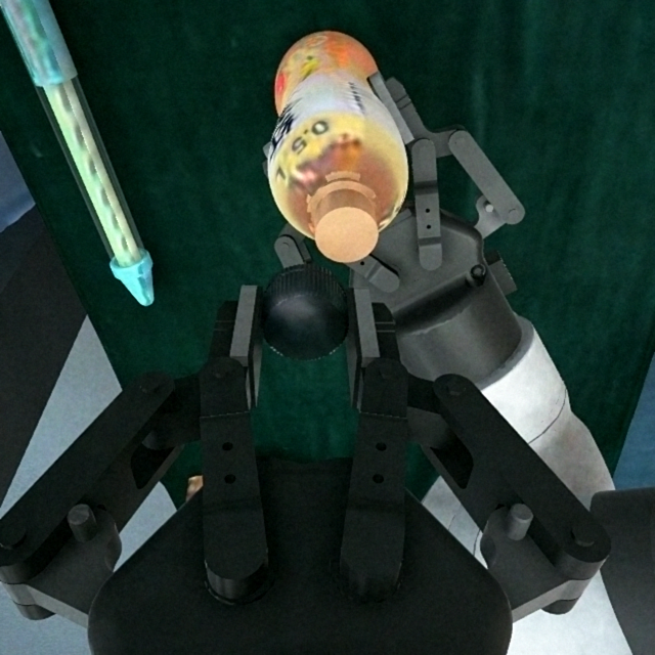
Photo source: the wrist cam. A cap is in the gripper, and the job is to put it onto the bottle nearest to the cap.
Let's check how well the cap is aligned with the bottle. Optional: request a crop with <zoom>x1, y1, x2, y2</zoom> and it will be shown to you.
<zoom>180, 190, 430, 440</zoom>
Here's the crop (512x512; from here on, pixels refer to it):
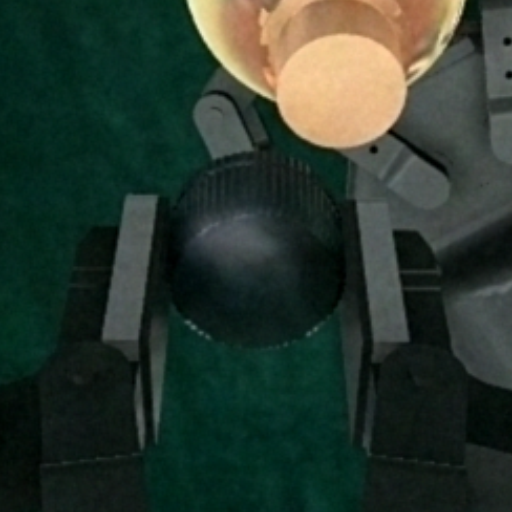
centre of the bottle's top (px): (341, 93)
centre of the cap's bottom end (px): (256, 226)
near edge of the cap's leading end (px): (248, 150)
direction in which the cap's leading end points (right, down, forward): [-0.03, -0.58, 0.82]
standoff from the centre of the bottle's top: 3.33 cm
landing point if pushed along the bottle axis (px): (254, 123)
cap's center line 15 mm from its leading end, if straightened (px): (256, 282)
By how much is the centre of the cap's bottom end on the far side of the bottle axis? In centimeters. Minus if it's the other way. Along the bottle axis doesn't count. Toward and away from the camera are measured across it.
0.53
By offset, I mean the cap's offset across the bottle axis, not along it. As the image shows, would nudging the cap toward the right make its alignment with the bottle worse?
No
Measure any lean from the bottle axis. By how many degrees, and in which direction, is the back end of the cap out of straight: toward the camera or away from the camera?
4°, toward the camera
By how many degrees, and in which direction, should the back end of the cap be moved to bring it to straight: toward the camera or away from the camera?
4°, away from the camera
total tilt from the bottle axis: 4°
